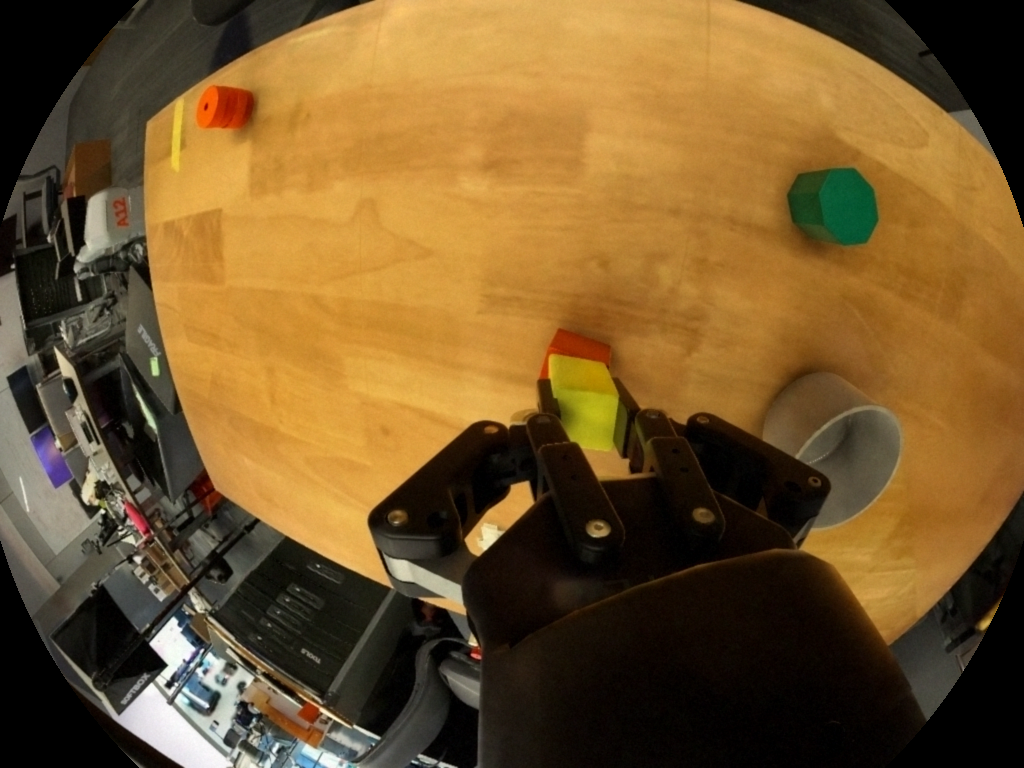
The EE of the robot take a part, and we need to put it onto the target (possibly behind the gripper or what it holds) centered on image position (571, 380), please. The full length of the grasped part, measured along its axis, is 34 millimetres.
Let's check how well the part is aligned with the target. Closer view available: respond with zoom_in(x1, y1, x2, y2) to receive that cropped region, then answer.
zoom_in(520, 290, 690, 460)
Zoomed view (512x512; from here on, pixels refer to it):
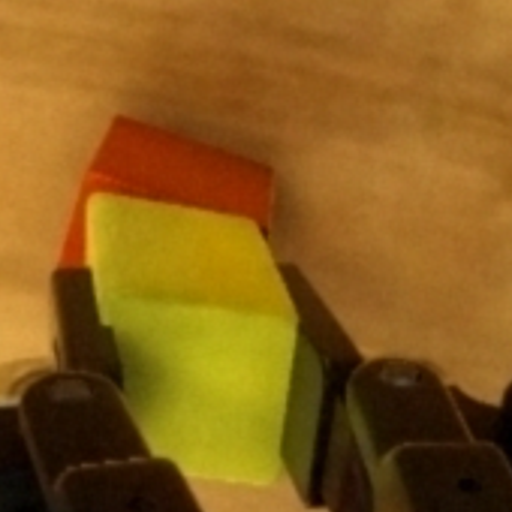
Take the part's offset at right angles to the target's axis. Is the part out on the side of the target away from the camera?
No
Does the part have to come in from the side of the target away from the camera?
No
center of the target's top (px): (154, 271)
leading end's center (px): (169, 282)
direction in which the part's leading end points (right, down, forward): [0.02, -0.47, 0.88]
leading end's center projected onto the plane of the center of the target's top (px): (173, 266)
